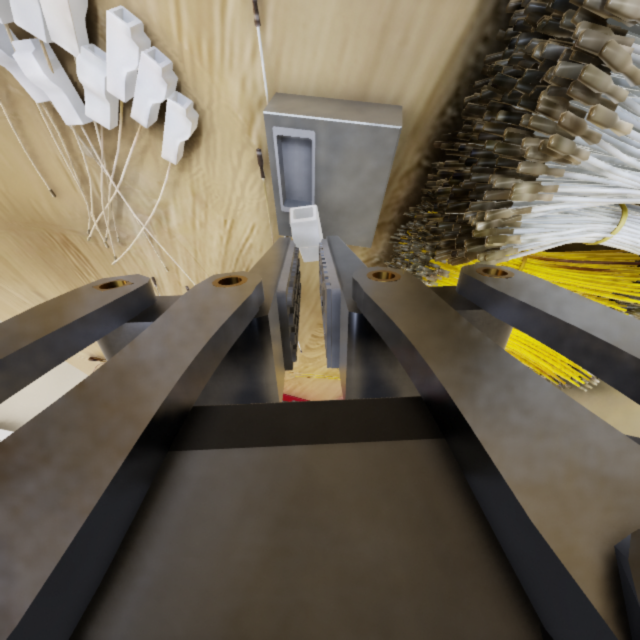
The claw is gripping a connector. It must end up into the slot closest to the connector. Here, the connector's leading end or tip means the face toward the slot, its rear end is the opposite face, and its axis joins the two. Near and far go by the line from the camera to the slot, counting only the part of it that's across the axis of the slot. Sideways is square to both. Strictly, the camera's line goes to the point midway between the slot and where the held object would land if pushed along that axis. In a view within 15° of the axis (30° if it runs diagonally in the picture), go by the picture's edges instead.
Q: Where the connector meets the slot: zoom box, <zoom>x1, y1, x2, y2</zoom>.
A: <zoom>170, 70, 410, 310</zoom>
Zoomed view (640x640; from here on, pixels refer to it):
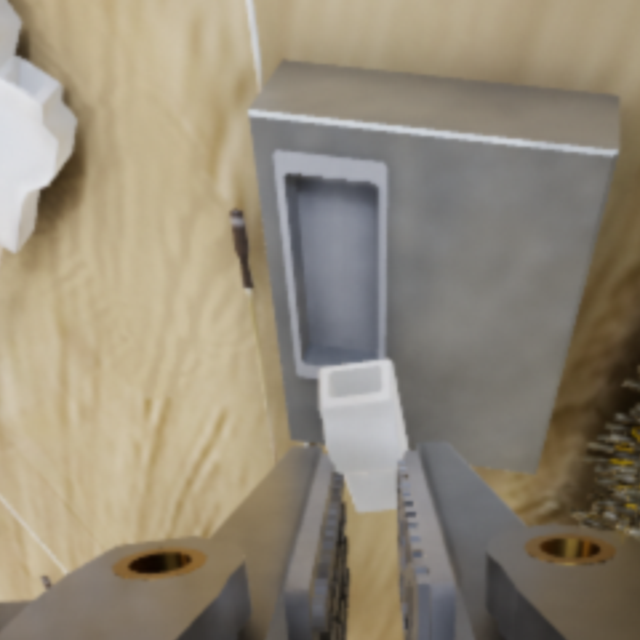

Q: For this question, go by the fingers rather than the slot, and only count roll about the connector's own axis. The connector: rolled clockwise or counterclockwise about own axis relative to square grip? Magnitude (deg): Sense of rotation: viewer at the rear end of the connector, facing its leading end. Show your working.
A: Across its leading end, its midline runs from [339, 429] to [403, 421]
Square in the fingers, that would run from [338, 426] to [404, 424]
So it's rolled about 8° counterclockwise
Answer: Counterclockwise, 8°

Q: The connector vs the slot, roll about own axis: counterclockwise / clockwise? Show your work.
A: Across its leading end, its midline runs from [339, 429] to [403, 421]
Matched to the slot, that would run from [338, 426] to [404, 425]
So it's rolled about 8° counterclockwise
Answer: Counterclockwise

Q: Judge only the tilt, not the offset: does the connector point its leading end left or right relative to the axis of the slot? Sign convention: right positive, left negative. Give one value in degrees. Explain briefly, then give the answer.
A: Leading end at [371, 425]
10 mm back along its center line: [373, 482]
If it were straight, that would be at [358, 471]
The difference has a component of 18.7 px right
At about 6.94 px/mm, that's 18.7 / 6.94 = 2.7 mm
Its rear end leans asin(2.7 / 10) = 16° that way, so its leading end points left
Answer: -16

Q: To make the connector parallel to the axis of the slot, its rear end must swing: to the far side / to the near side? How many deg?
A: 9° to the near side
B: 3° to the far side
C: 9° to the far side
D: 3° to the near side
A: A

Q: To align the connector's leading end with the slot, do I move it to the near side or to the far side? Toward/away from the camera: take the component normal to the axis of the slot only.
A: Near side

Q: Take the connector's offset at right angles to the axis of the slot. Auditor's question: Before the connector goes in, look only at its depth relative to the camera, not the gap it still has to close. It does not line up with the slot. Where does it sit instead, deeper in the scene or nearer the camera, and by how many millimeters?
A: Deeper in the scene, 2.4 mm

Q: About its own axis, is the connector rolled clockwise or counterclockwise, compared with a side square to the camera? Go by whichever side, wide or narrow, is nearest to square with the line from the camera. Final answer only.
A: Counterclockwise

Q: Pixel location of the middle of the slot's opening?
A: [335, 284]

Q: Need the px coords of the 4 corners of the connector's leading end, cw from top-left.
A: [318, 365], [391, 356], [413, 473], [355, 479]

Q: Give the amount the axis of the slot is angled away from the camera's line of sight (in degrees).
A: 32°

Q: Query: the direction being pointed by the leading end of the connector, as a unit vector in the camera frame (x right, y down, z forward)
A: [-0.04, -0.94, 0.33]

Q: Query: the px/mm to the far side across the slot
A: 5.7

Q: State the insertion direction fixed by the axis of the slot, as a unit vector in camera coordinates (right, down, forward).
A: [0.17, -0.83, 0.53]

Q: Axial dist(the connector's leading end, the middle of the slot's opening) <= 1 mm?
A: No

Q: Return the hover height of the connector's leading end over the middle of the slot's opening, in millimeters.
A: 25.7 mm

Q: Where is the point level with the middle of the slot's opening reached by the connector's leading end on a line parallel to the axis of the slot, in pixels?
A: [399, 327]
